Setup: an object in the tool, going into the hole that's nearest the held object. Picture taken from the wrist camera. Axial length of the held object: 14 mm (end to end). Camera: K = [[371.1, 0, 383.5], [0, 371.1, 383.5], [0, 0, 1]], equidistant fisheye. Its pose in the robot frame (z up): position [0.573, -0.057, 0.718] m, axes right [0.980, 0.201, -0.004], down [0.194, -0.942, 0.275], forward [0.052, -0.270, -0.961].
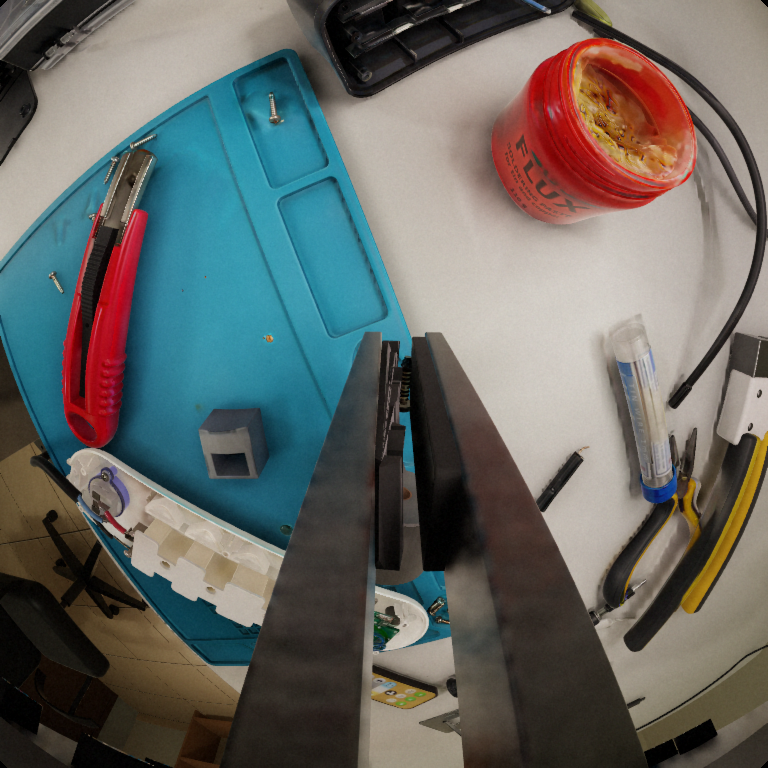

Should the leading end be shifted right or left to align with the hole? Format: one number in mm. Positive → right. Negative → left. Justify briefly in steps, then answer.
Leading end at (401, 409), hole at (397, 492)
Gap along the axis ≈ 20.6 mm
Pushed straight in, it lands at (384, 482)
Its miss has a component of 15.5 px left
Scale that way ≈ 3.93 px/mm
Offset = 15.5 / 3.93 = 3.9 mm
=> 3.9
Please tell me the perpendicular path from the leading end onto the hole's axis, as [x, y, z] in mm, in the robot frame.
[3.5, 0.0, 3.7]
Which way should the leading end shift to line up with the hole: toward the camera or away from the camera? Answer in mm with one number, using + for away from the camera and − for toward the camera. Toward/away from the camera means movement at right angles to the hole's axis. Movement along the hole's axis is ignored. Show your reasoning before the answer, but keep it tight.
Leading end at (401, 409), hole at (397, 492)
Gap along the axis ≈ 20.6 mm
Pushed straight in, it lands at (384, 482)
Its miss has a component of 6.4 px away from the camera
Scale that way ≈ 2.0 px/mm
Offset = 6.4 / 2.0 = 3.2 mm
=> -3.2
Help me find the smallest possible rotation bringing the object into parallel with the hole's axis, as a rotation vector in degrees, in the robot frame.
[-11, 0, -5]
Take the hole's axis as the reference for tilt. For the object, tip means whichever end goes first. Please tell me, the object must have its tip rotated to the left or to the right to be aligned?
To the left.
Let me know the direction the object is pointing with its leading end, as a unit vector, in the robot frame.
[0.09, -0.98, -0.20]
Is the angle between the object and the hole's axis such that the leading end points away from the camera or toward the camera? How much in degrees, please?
away, 12 degrees
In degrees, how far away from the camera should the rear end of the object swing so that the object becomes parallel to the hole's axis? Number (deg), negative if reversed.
12
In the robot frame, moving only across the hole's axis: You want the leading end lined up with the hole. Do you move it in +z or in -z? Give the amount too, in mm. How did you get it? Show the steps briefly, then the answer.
Move right ≈ 4.0 mm, along [0.99, 0.00, 0.14]
Move away from the camera ≈ -3.2 mm, along [0.14, 0.00, -0.99]
z: 4.0 × 0.14 + -3.2 × -0.99 = 3.7 mm
=> +z, 3.7 mm
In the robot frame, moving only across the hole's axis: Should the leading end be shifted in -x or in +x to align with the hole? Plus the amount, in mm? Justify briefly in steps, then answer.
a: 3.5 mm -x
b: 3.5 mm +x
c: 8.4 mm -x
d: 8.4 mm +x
Move right ≈ 4.0 mm, along [0.99, 0.00, 0.14]
Move away from the camera ≈ -3.2 mm, along [0.14, 0.00, -0.99]
x: 4.0 × 0.99 + -3.2 × 0.14 = 3.5 mm
=> b
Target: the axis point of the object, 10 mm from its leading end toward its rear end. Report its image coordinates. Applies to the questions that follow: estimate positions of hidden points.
(407, 371)
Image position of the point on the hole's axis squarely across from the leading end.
(416, 417)
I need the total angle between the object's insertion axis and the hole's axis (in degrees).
13 degrees
